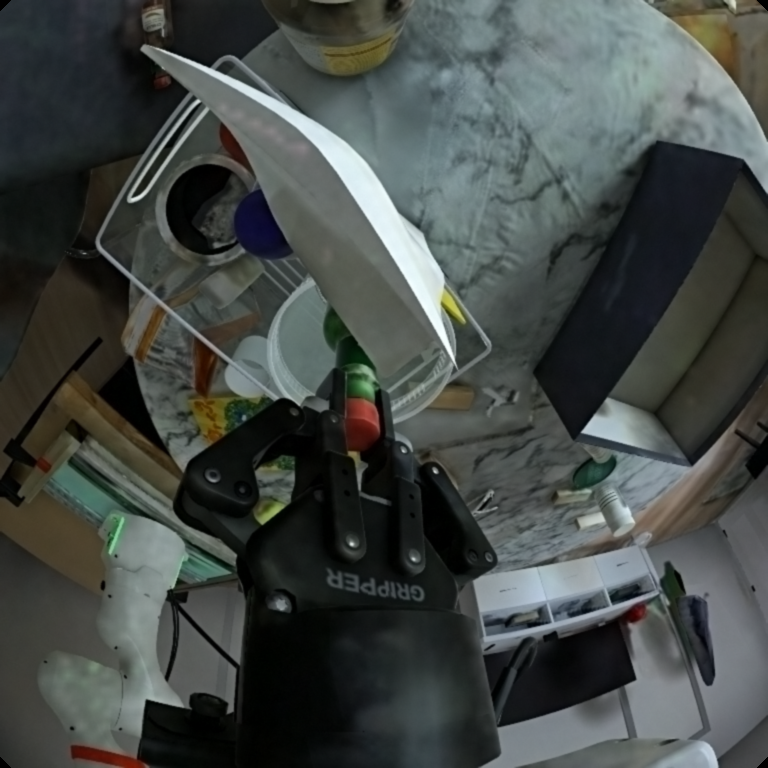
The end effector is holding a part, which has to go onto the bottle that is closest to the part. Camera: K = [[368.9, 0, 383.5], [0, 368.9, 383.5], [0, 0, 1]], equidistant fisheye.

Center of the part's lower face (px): [354, 415]
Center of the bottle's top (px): [355, 412]
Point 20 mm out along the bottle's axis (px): [355, 440]
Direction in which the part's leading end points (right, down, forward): [-0.07, -0.61, 0.79]
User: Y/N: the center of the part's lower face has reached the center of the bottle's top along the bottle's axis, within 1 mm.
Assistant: No
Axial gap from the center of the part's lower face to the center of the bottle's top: 4.1 mm
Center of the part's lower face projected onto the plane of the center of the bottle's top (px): [354, 409]
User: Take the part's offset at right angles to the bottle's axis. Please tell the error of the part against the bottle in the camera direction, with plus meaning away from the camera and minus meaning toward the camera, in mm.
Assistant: -1.6 mm
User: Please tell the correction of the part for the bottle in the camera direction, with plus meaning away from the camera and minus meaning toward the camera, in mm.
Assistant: +1.6 mm
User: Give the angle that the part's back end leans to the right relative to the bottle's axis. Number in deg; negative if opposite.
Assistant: 0
